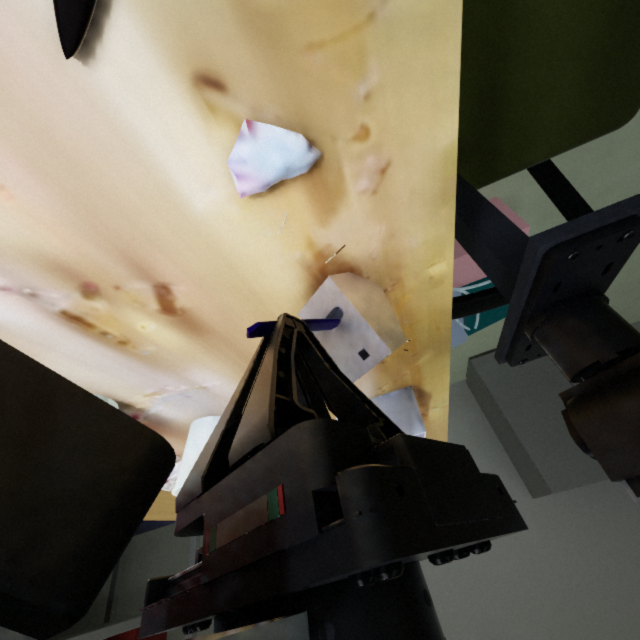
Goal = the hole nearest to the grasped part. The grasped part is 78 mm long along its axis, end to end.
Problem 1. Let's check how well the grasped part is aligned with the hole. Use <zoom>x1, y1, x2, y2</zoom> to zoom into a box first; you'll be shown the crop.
<zoom>300, 290, 400, 390</zoom>
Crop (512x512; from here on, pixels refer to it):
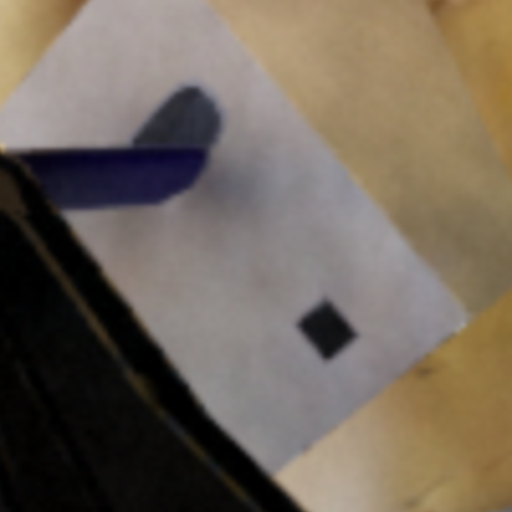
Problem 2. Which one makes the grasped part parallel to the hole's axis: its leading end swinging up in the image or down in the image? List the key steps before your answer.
Leading end at (190, 173)
30 mm back along its center line: (57, 183)
If it were straight, that would be at (52, 232)
The difference has a component of 44.0 px up in the image
At about 8.65 px/mm, that's 44.0 / 8.65 = 5.1 mm
Its back end leans asin(5.1 / 30) = 10° that way, so its leading end points down in the image
=> Up
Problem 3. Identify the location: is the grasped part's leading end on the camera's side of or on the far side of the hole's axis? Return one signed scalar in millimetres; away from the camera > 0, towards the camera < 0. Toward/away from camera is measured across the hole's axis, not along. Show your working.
Leading end at (190, 173), hole at (173, 139)
Gap along the axis ≈ 0.2 mm
Pushed straight in, it lands at (191, 173)
Its miss has a component of 3.8 px towards the camera
Scale that way ≈ 6.18 px/mm
Offset = 3.8 / 6.18 = 0.6 mm
=> -0.6
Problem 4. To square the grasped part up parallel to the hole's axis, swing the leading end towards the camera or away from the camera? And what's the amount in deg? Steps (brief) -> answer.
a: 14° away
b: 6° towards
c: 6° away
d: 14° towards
Leading end at (190, 173)
30 mm back along its center line: (57, 183)
If it were straight, that would be at (52, 232)
The difference has a component of 19.7 px towards the camera
At about 6.58 px/mm, that's 19.7 / 6.58 = 3.0 mm
Its back end leans asin(3.0 / 30) = 6° that way, so its leading end points away from the camera
=> b
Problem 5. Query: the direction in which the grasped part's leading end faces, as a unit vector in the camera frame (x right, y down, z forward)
[0.56, -0.02, 0.83]
